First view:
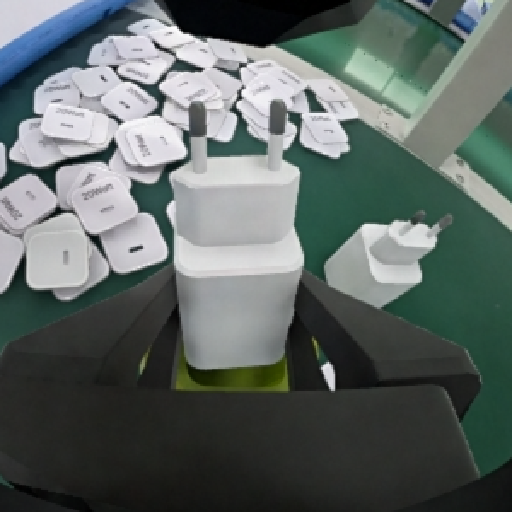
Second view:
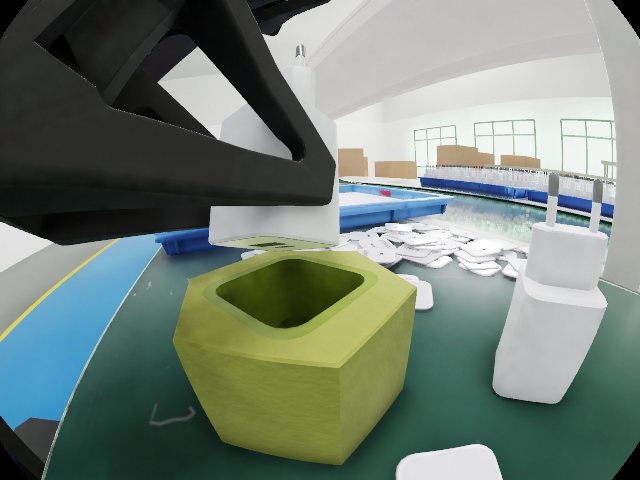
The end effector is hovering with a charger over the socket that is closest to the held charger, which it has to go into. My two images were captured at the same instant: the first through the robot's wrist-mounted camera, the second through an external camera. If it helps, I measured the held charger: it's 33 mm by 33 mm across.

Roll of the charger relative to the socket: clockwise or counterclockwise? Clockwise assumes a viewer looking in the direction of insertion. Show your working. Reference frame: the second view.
Across its leading end, its midline runs from [228, 240] to [308, 249]
Matched to the socket, that would run from [226, 240] to [309, 249]
So it's rolled about 2° counterclockwise
Final answer: counterclockwise

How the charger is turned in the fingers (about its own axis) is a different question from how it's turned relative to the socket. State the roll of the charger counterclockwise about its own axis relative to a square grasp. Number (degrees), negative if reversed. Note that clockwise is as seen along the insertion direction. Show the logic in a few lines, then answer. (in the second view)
Across its leading end, its midline runs from [228, 240] to [308, 249]
Square in the fingers, that would run from [225, 241] to [311, 249]
So it's rolled about 6° counterclockwise
Final answer: 6

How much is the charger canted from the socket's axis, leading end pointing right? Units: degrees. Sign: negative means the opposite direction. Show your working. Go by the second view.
Leading end at [273, 245]
50 mm back along its center line: [280, 109]
If it were straight, that would be at [261, 84]
The difference has a component of 18.7 px right
At about 3.01 px/mm, that's 18.7 / 3.01 = 6.2 mm
Its back end leans asin(6.2 / 50) = 7° that way, so its leading end points left
Final answer: -7

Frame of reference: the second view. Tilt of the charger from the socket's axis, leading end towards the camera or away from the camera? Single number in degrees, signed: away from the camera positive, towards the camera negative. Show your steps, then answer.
If it were straight, the charger would be seen about 74° from end-on
It's seen about 96° from end-on
Its back end leans 96 - 74 = 22° away from the camera, so its leading end points towards the camera
Final answer: -22

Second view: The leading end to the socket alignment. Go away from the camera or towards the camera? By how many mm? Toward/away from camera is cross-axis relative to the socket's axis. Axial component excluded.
towards, 3.9 mm

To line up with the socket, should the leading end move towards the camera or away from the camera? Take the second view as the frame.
towards
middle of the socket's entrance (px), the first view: [237, 337]
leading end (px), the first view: [232, 328]
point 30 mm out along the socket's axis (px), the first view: [263, 311]
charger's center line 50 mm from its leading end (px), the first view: [236, 210]
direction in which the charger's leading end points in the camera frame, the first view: [0.03, 0.71, 0.71]
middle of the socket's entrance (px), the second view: [288, 284]
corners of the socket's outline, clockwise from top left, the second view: [207, 289], [290, 256], [372, 276], [285, 335]
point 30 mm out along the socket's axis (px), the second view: [279, 187]
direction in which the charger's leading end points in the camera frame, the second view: [0.00, 0.99, -0.13]
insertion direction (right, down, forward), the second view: [0.06, 0.96, 0.27]
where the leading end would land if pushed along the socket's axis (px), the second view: [277, 280]
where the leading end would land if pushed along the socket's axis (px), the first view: [223, 337]
